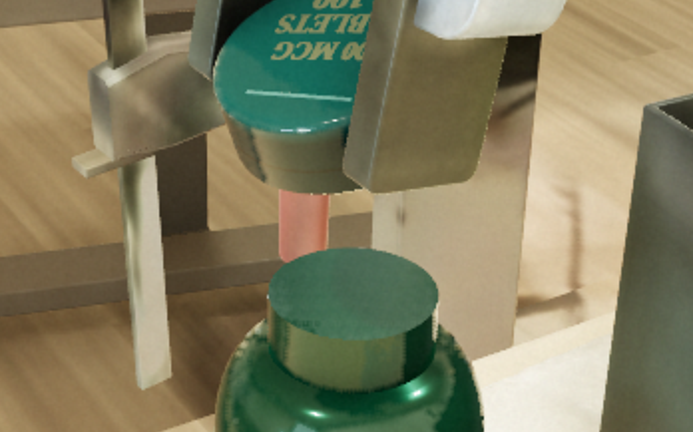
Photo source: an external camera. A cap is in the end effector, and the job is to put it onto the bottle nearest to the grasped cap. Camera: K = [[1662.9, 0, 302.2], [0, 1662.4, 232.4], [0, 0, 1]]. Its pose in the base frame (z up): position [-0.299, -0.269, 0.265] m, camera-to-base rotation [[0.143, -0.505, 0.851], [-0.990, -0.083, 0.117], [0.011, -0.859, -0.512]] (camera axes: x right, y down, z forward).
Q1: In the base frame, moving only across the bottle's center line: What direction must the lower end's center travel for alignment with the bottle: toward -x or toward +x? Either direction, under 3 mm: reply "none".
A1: +x
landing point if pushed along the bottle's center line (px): x=347, y=316
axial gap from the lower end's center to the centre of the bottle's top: 39.6 mm
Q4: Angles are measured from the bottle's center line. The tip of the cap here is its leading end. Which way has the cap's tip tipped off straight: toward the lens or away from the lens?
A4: Away from the lens, by 12°.
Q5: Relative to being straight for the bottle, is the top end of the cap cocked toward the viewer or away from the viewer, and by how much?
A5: Toward the viewer, 12°
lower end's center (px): x=353, y=112
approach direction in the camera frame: [-0.01, 0.86, 0.51]
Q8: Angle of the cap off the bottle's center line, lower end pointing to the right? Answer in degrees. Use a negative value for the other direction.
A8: 16
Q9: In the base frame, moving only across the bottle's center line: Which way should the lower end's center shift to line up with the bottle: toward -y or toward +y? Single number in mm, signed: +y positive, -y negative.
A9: -0.1
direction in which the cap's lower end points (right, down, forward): [0.27, 0.71, 0.65]
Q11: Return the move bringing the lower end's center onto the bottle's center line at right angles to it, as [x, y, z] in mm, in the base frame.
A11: [8.1, -0.1, 0.0]
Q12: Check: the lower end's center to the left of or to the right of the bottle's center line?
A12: left
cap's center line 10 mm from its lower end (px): x=337, y=64
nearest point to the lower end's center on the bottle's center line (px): x=359, y=90
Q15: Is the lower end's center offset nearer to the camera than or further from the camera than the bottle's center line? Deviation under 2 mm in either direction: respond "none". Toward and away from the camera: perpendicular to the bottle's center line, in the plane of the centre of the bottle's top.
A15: nearer
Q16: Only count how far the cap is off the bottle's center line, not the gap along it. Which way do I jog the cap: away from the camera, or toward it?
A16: away
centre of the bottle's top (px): x=353, y=291
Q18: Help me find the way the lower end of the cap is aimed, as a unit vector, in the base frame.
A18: [0.23, -0.25, -0.94]
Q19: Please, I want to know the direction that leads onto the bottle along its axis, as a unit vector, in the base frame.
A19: [0.00, 0.00, -1.00]
